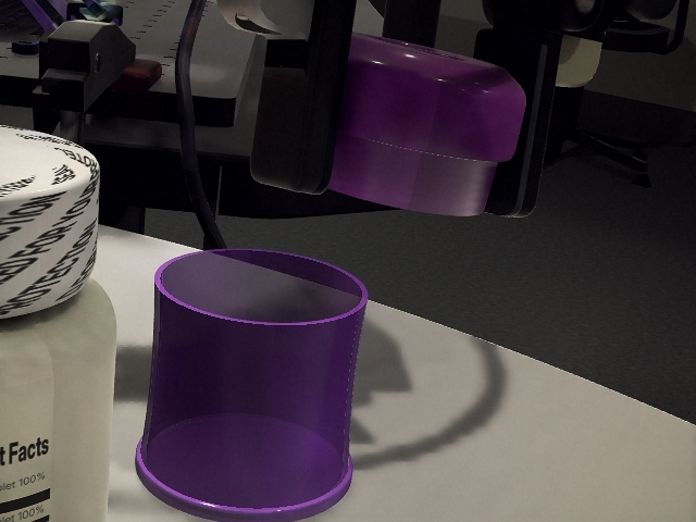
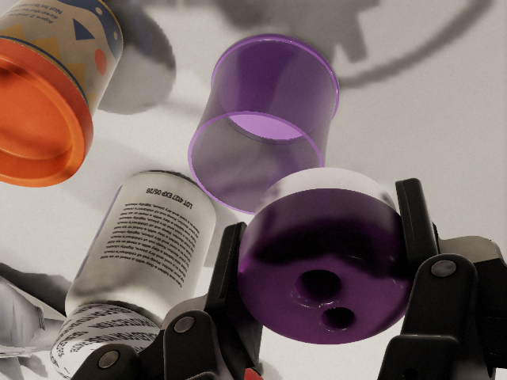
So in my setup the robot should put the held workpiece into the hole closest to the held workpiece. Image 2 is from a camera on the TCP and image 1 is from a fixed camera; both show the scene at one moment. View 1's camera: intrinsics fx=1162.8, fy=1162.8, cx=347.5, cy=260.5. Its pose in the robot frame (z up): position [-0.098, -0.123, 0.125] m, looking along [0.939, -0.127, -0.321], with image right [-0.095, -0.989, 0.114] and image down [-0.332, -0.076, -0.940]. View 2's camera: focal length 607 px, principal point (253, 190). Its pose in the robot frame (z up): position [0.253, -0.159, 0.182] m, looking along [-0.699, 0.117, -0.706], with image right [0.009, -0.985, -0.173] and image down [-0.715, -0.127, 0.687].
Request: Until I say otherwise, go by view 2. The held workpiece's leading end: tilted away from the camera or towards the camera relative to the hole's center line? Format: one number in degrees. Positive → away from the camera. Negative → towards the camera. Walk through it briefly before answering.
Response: Leading end at (324, 223)
20 mm back along its center line: (327, 277)
If it were straight, that would be at (317, 279)
The difference has a component of 4.1 px towards the camera
At about 2.43 px/mm, that's 4.1 / 2.43 = 1.7 mm
Its tail end leans asin(1.7 / 20) = 5° that way, so its leading end points away from the camera
Answer: +5
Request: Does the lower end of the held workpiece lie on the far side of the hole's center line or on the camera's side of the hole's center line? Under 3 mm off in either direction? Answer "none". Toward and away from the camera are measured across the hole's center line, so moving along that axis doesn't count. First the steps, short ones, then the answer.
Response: View 2: leading end at (324, 223), hole at (255, 167)
View 1: leading end at (387, 187), hole at (262, 283)
Let g be the gap along the axis, d the offset away from view 2's camera, and s the offset to the right in view 2
s ≈ 23.3 mm
In view 2 it looks 10.3 mm out along the axis: 0.68 g + 0.73 d - 0.07 s = 10.3
In view 1 it looks 21.8 mm out along the axis: 0.94 g - 0.35 d - 0.01 s = 21.8
Solving: g = 21.9 mm, d = -4.1 mm
Answer: camera's side
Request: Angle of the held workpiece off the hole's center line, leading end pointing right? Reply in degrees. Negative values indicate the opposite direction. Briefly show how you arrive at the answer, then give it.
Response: Leading end at (324, 223)
20 mm back along its center line: (327, 277)
If it were straight, that would be at (317, 279)
The difference has a component of 8.2 px right
At about 3.93 px/mm, that's 8.2 / 3.93 = 2.1 mm
Its tail end leans asin(2.1 / 20) = 6° that way, so its leading end points left
Answer: -6
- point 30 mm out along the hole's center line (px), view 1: (276, 140)
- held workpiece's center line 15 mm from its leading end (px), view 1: (404, 114)
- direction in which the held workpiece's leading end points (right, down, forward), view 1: [-0.22, 0.95, 0.23]
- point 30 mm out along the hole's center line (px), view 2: (236, 238)
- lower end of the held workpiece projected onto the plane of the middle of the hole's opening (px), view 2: (331, 171)
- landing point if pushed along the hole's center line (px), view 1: (374, 288)
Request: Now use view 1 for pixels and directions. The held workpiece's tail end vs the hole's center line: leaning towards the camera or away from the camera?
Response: away
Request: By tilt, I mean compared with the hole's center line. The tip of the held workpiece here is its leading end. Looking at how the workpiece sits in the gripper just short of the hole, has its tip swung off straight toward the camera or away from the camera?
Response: Its tip has swung 5° toward the camera.
